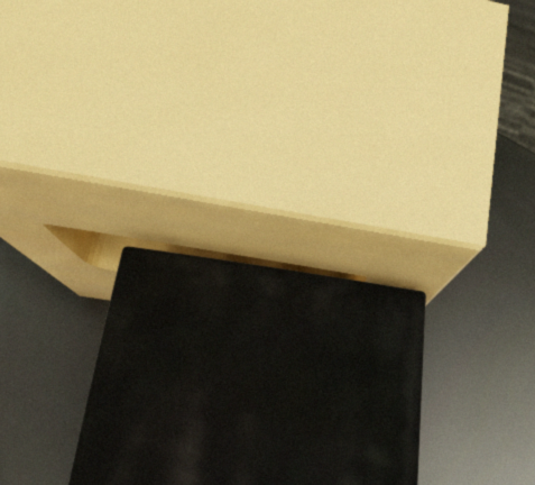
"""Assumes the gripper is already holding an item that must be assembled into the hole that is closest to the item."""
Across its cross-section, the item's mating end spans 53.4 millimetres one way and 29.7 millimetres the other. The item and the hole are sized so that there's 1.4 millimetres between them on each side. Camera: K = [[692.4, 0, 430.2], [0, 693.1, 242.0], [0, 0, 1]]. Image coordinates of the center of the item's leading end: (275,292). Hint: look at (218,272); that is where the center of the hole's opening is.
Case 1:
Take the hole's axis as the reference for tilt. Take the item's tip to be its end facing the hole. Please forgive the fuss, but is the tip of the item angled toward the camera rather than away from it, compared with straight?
No

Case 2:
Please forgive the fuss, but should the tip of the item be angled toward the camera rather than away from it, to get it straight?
Yes

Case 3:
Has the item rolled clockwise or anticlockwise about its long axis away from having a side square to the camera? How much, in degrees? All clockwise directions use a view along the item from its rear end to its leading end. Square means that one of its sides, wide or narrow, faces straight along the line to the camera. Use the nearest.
clockwise, 2.9 deg

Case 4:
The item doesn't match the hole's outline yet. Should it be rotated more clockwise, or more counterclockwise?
It should be rotated more counterclockwise.

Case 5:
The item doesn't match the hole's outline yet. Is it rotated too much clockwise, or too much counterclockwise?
It's rotated too much clockwise.

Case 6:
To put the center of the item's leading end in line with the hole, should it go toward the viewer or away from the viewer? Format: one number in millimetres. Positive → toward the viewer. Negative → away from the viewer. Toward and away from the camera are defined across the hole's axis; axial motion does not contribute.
-4.1

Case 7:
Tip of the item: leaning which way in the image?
Left

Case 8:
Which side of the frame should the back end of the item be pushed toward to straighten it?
Left
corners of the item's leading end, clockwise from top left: (122,242), (428,287), (389,328), (136,296)
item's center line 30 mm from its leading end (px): (253,451)
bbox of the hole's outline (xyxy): [40, 222, 367, 309]
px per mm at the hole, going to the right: 5.3
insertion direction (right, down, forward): [0.12, -0.95, 0.30]
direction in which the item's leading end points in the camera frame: [0.04, -0.92, 0.40]
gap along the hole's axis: 2.8 mm
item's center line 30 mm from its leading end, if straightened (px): (245,451)
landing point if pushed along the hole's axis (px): (278,278)
